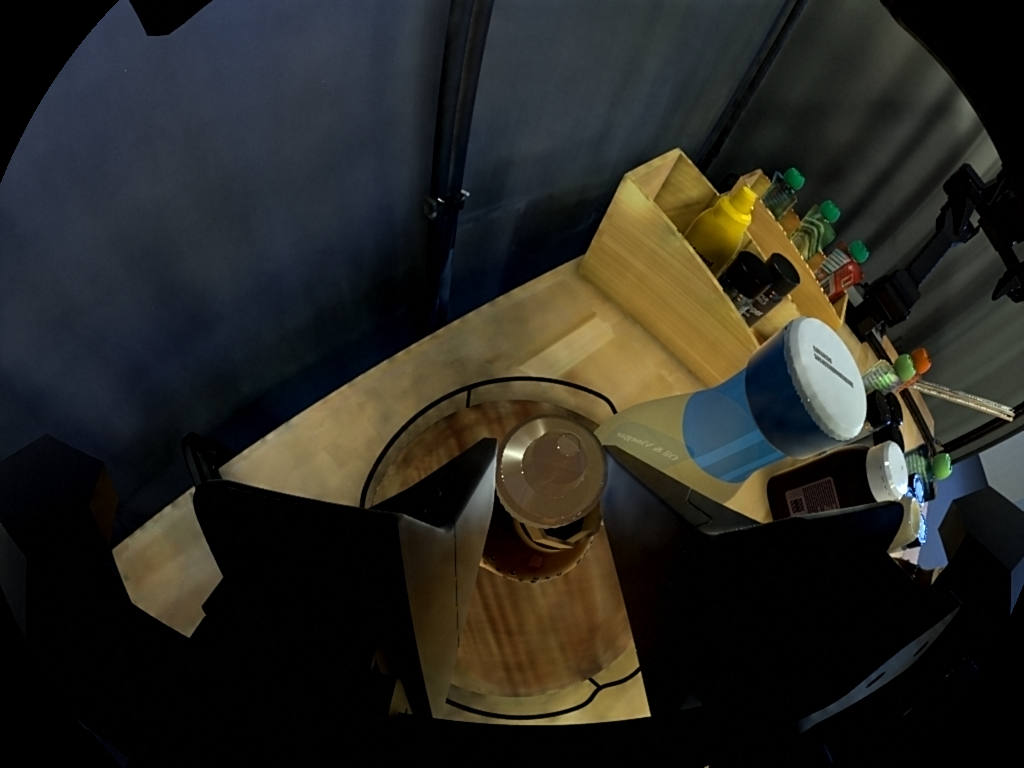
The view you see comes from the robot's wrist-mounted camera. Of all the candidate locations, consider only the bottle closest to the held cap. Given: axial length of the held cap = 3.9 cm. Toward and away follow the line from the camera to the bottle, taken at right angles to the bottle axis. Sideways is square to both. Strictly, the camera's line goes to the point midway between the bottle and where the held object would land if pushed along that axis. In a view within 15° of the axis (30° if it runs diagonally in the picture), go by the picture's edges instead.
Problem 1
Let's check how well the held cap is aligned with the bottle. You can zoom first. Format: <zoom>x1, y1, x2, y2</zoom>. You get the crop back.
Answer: <zoom>440, 320, 680, 560</zoom>
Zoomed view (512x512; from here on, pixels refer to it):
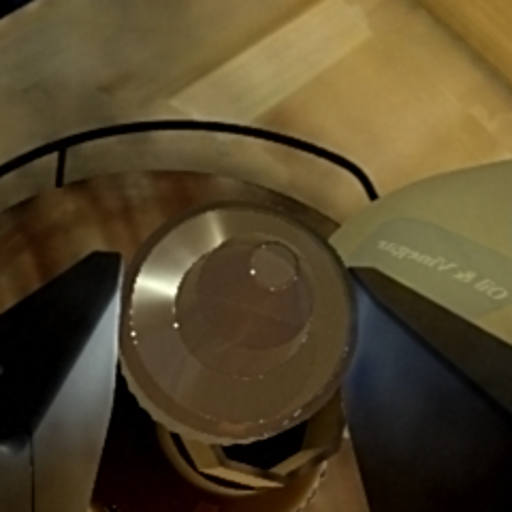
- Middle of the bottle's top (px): (274, 399)
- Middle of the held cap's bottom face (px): (225, 337)
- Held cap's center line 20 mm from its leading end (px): (245, 307)
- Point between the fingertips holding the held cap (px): (214, 296)
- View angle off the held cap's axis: 12 degrees
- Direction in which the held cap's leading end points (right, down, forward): [-0.03, 0.41, 0.91]
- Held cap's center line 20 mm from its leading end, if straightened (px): (271, 303)
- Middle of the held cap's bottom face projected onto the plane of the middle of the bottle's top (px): (219, 341)
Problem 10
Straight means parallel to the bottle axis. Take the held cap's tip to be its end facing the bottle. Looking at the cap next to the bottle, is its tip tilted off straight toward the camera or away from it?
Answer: Its tip is tilted off away from the camera.
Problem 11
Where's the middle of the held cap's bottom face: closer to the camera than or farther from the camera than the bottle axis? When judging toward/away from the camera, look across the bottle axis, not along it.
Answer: Closer
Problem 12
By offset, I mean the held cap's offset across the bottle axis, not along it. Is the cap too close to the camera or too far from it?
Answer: Too close
